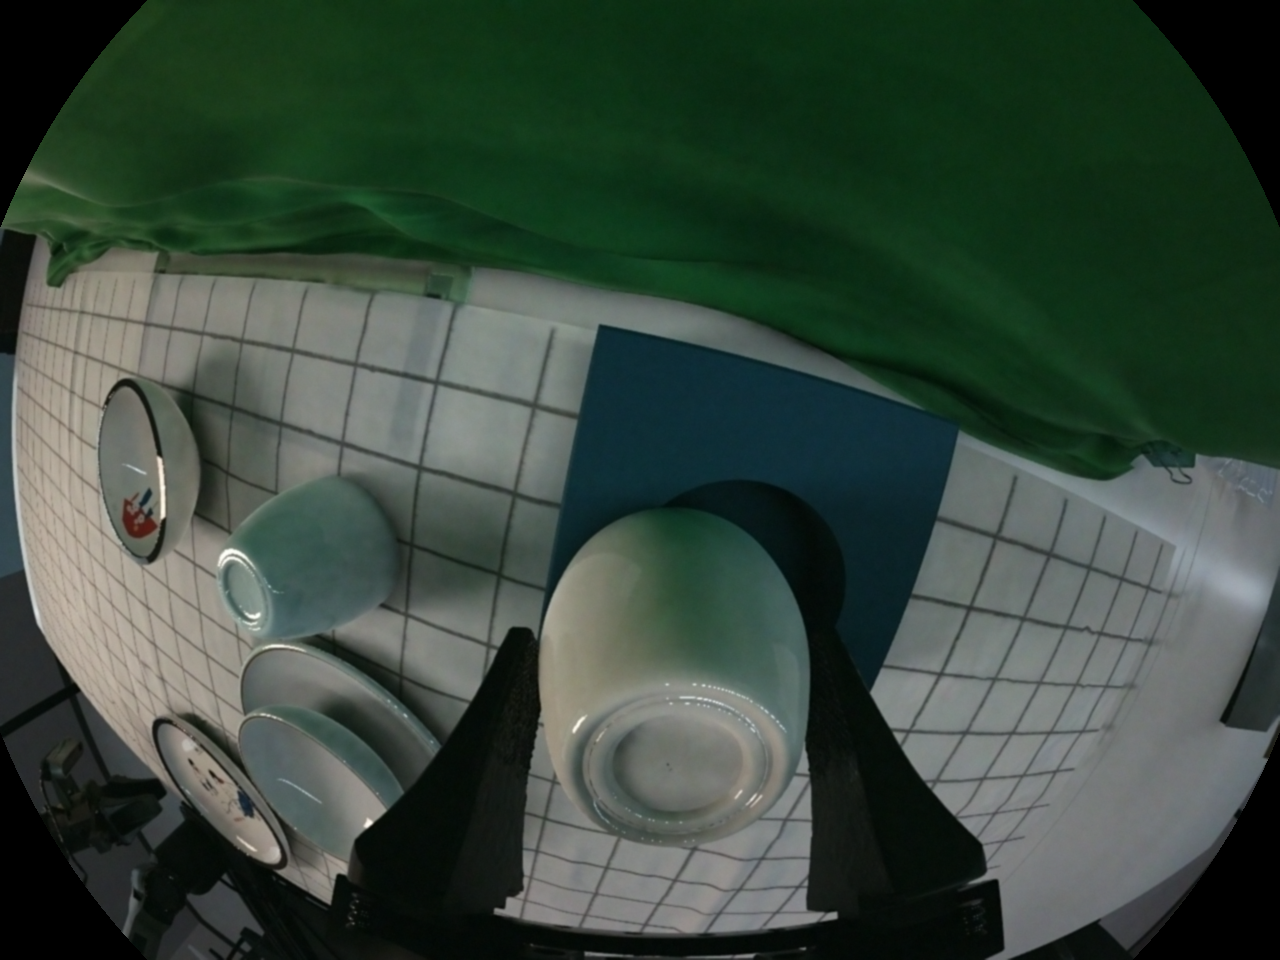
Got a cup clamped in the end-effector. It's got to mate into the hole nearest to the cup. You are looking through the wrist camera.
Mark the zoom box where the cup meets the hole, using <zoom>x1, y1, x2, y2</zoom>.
<zoom>460, 370, 1050, 960</zoom>
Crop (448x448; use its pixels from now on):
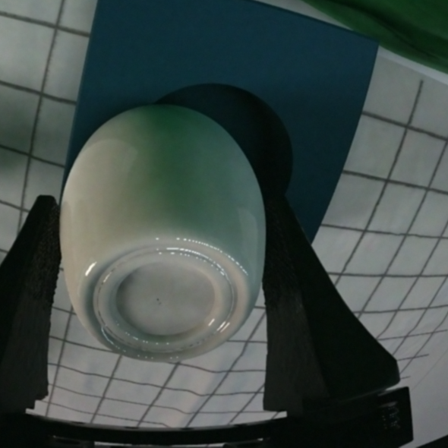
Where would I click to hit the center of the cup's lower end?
[159, 192]
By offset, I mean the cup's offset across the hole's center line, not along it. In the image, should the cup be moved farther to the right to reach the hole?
Yes
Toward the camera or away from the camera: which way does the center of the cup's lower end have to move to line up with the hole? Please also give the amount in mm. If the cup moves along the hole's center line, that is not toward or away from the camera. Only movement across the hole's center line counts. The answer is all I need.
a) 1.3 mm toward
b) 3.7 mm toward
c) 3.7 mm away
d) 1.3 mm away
b
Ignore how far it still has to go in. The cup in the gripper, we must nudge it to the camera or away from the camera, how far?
To the camera, 3.7 mm.
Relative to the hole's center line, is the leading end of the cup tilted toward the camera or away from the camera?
away
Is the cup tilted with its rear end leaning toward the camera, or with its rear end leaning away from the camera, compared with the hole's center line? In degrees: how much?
toward, 4°
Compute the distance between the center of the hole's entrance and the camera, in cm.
15.5 cm
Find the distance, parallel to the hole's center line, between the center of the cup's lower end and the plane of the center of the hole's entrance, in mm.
2.9 mm
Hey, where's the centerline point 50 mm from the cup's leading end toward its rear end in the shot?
[162, 253]
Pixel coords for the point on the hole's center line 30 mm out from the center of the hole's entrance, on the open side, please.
[218, 206]
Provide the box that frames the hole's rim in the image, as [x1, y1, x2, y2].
[118, 83, 292, 247]
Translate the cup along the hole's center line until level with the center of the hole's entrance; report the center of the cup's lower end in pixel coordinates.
[159, 189]
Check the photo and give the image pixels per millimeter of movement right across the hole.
2.3
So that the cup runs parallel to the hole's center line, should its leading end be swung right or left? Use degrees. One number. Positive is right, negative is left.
1
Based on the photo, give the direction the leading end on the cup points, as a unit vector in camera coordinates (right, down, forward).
[0.04, -0.07, 1.00]
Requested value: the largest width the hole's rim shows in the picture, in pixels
177 px
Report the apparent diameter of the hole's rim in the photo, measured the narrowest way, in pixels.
160 px
